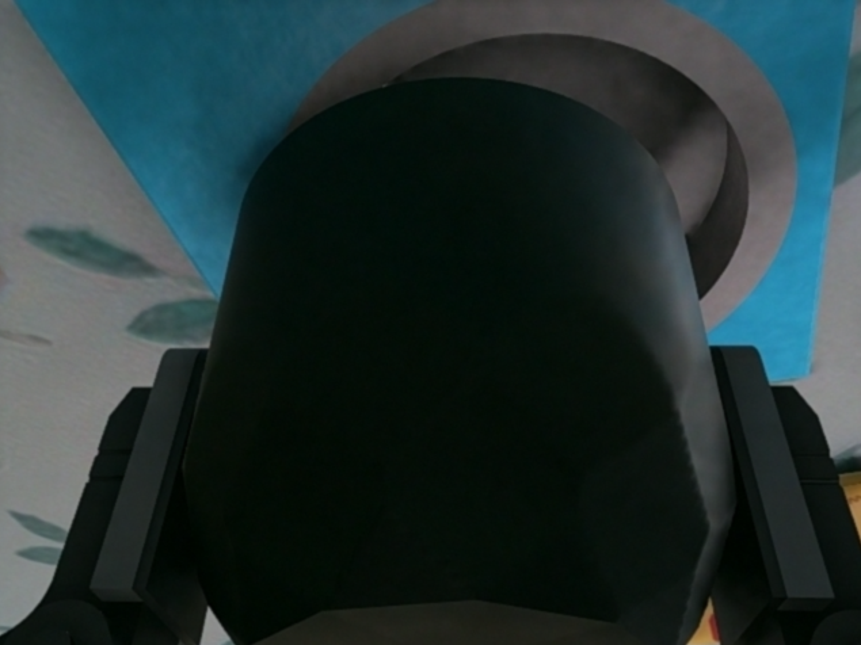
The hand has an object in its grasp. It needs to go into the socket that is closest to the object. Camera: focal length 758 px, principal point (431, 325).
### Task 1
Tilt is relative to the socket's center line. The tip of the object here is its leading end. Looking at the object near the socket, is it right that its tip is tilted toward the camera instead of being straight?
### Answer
Yes
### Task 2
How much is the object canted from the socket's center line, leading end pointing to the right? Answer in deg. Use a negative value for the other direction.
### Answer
0
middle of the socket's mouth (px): (525, 237)
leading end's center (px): (456, 271)
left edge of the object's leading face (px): (244, 279)
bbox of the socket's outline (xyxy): [315, 33, 749, 371]
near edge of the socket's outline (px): (529, 33)
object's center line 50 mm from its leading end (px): (455, 540)
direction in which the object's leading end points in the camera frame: [0.02, -0.76, 0.64]
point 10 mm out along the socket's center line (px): (528, 274)
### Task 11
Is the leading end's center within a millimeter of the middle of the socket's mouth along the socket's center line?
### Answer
no
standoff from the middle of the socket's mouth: 8.8 mm
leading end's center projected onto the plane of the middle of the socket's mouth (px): (457, 238)
